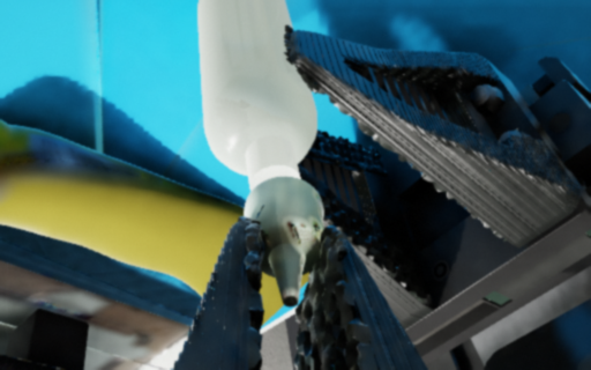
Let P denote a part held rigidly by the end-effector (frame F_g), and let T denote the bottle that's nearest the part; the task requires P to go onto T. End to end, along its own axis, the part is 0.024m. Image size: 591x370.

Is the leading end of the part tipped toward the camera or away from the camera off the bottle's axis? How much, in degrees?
Away, 14 deg

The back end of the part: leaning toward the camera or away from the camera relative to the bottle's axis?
Toward

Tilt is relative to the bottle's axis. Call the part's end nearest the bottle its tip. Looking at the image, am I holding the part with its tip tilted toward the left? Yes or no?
No

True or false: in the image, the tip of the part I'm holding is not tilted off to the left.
True

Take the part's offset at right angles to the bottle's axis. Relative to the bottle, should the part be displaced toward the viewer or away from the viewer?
Away from the viewer
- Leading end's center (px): (283, 209)
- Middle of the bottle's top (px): (275, 184)
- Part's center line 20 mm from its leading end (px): (288, 283)
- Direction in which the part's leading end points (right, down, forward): [-0.06, -0.54, 0.84]
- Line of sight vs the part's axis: 35 deg
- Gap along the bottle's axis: 1.20 cm
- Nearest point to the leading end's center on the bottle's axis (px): (283, 228)
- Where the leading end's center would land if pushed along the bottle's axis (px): (275, 165)
